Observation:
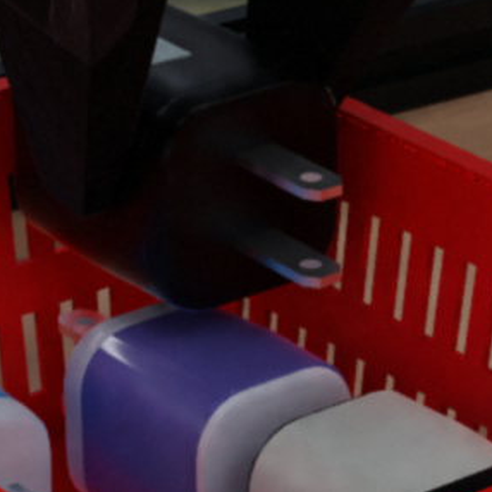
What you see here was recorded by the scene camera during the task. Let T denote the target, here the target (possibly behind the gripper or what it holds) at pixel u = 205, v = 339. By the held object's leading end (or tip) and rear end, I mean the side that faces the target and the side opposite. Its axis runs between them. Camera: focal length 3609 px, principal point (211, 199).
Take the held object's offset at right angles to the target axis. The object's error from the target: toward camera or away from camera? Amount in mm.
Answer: Away from camera, 20.1 mm.
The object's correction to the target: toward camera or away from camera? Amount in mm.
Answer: Toward camera, 20.1 mm.
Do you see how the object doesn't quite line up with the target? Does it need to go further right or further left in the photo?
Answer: It needs to go further right.
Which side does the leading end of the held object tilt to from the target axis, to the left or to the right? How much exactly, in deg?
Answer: Left, 1°
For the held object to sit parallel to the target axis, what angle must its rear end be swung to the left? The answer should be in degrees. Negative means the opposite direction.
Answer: 1
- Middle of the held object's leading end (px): (173, 258)
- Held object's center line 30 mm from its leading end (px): (172, 61)
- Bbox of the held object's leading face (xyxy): [29, 194, 322, 326]
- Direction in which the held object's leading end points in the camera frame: [0.00, 0.91, 0.41]
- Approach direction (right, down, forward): [0.02, 0.92, 0.40]
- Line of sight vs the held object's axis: 65°
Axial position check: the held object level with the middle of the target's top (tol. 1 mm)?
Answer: No
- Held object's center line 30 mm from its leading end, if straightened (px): (169, 60)
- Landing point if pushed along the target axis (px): (174, 277)
